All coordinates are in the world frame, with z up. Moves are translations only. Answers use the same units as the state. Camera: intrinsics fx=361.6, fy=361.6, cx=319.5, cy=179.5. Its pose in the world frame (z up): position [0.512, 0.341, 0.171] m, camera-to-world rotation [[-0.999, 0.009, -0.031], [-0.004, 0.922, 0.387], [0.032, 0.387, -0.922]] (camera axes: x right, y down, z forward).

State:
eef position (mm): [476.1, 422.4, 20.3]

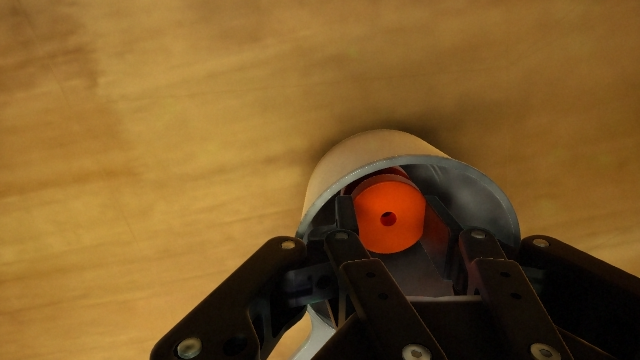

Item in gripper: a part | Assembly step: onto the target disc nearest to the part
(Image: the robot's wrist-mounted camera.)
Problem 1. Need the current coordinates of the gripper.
[476.1, 422.4, 20.3]
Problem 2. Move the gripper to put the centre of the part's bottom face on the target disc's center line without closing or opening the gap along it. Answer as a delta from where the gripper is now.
[1.7, -1.5, 0.0]
